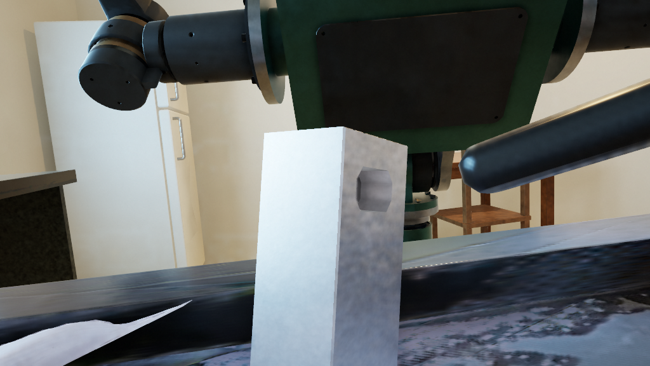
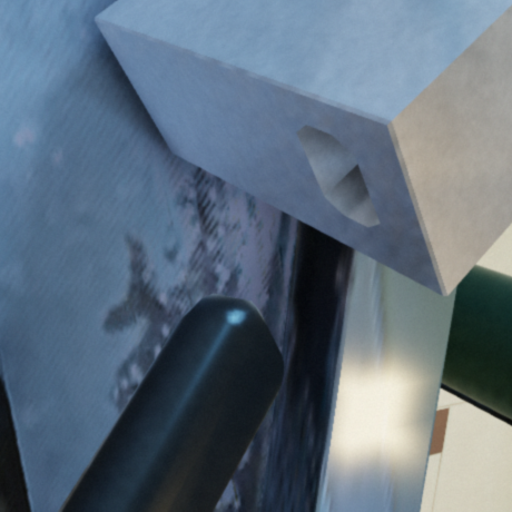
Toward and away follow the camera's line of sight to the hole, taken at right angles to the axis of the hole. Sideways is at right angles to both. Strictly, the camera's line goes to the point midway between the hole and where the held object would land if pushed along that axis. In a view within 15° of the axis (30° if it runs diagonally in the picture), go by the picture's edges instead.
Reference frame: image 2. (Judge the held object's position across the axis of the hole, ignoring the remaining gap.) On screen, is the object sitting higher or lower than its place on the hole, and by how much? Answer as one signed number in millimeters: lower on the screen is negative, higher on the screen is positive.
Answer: -5.5 mm
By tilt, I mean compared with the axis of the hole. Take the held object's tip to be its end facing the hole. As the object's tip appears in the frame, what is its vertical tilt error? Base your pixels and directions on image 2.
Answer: Tip tilted up
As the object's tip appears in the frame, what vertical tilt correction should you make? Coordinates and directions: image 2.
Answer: Tip tilted down
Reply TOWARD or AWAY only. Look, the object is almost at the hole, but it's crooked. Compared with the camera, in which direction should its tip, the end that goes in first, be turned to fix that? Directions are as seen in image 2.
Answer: TOWARD
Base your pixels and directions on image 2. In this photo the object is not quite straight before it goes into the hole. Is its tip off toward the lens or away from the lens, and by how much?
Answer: Away from the lens, 15°
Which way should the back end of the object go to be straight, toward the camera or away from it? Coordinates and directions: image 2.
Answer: Away from the camera, by 15°.
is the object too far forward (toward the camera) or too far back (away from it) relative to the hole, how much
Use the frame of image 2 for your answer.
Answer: too far forward, 0.7 mm
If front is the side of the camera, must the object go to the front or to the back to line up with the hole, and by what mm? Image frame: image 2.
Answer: To the back, 0.7 mm.
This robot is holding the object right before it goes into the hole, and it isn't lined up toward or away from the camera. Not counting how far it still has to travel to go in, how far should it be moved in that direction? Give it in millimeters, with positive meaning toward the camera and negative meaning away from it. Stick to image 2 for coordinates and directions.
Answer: -0.7 mm
